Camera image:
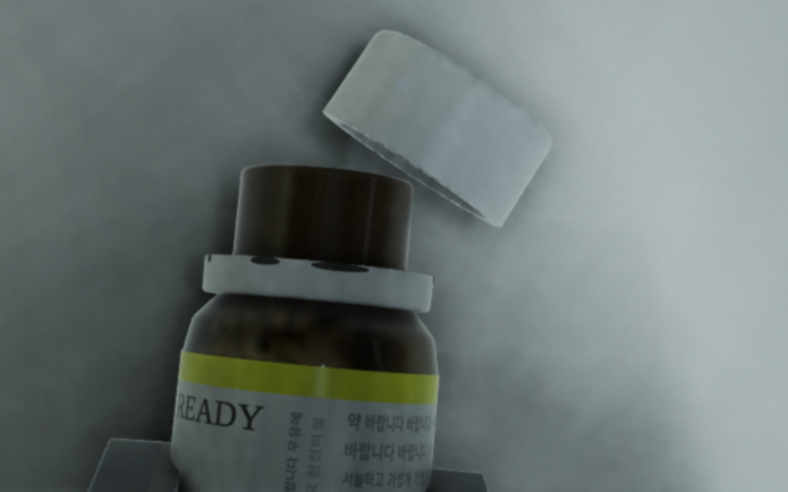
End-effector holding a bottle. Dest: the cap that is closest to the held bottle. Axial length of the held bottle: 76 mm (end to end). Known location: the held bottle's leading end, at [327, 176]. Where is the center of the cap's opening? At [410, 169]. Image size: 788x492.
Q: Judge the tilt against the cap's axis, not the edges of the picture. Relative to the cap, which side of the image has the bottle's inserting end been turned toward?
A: Left
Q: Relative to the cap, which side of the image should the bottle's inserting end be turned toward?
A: Right
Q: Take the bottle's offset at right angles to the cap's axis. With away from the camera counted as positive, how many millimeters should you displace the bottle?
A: 9.7 mm
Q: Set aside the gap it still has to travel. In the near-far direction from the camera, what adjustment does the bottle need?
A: Move it farther from the camera.
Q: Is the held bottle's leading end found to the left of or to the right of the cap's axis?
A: Left
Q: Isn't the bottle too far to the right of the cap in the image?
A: No
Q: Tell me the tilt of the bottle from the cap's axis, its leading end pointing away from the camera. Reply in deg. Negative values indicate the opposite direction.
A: +6
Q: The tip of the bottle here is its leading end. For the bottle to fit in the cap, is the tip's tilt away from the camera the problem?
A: Yes
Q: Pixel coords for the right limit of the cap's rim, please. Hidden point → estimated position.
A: [484, 218]
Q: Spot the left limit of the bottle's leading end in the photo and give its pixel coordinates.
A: [241, 168]
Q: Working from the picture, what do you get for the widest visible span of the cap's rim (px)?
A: 175 px
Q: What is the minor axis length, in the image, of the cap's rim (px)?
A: 9 px
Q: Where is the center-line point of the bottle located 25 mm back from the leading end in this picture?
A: [302, 445]
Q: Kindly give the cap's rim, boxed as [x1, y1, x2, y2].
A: [337, 121, 485, 217]
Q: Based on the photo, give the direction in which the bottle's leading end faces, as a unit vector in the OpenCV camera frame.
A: [0.09, -0.98, 0.15]
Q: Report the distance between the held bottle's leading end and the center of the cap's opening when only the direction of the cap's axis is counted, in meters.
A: 0.0054 m
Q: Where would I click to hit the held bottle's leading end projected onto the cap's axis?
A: [381, 214]
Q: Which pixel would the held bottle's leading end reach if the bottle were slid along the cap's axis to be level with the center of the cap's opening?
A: [358, 129]
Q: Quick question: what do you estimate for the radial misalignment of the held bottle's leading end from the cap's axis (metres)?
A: 0.0116 m
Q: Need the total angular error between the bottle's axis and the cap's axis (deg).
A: 28°
